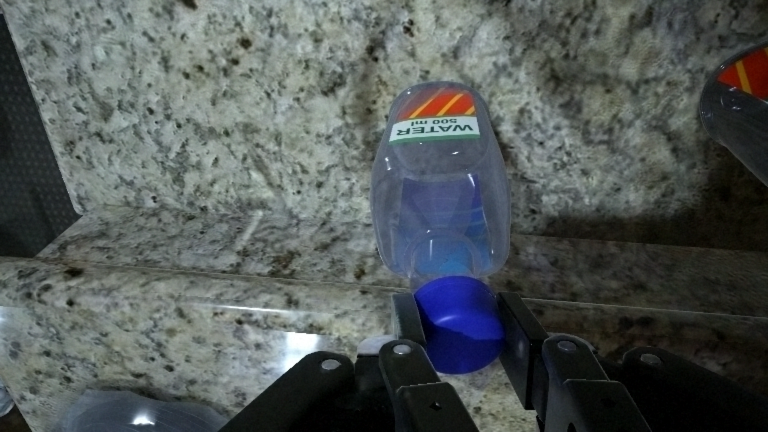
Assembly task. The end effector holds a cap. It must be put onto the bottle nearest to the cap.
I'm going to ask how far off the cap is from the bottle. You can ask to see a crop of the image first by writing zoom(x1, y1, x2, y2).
zoom(360, 200, 520, 360)
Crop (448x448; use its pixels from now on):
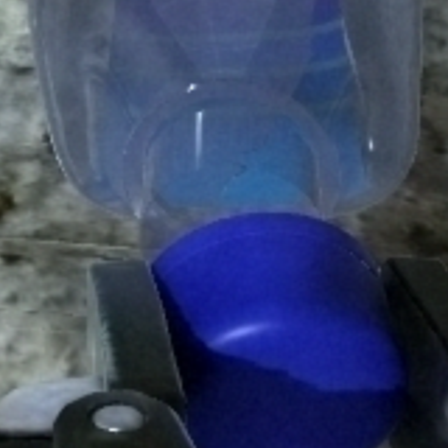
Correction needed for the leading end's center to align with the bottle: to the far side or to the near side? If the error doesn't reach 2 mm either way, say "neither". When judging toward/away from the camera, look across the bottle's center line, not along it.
far side
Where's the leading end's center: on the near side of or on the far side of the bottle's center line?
near side
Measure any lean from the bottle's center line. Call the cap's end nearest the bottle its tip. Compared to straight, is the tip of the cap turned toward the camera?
Yes
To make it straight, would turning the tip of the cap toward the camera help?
No
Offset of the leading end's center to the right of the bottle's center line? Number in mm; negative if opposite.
3.2
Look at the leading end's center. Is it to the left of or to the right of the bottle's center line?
right
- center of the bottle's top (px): x=231, y=241
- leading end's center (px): x=257, y=302
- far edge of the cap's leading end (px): x=258, y=386
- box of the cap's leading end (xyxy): [135, 208, 380, 386]
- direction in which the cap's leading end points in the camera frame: [-0.03, -0.56, 0.83]
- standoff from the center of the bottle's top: 15.2 mm
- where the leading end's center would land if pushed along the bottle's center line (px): x=254, y=225
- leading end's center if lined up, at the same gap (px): x=232, y=318
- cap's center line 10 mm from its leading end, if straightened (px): x=259, y=359
